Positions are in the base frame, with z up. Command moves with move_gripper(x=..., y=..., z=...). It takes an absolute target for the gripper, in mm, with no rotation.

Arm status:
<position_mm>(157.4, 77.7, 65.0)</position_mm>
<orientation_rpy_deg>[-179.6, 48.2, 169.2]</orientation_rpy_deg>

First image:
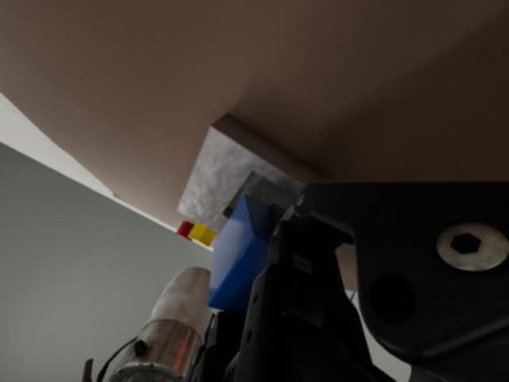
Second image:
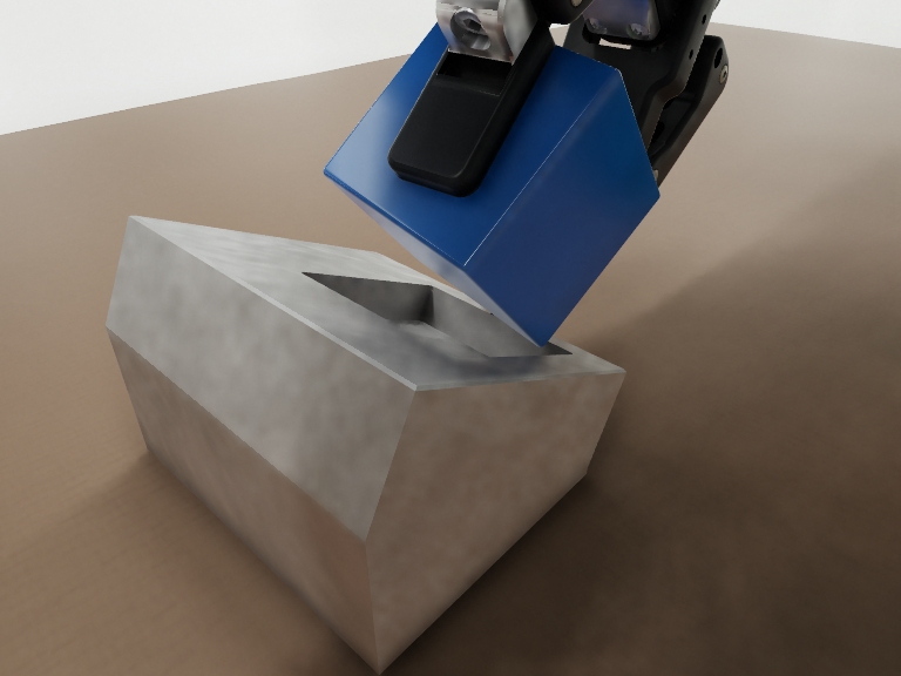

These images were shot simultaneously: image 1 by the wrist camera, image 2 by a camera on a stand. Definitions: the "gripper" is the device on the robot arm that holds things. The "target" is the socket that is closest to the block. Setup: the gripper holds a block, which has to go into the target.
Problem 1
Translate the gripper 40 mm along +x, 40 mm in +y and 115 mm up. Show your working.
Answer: Now at (157.4, 77.7, 65.0)
Move by (40.0, 40.0, 115.0)
x: 157.4 + 40.0 = 197.4
y: 77.7 + 40.0 = 117.7
z: 65.0 + 115.0 = 180.0
So: move_gripper(x=197.4, y=117.7, z=180.0)
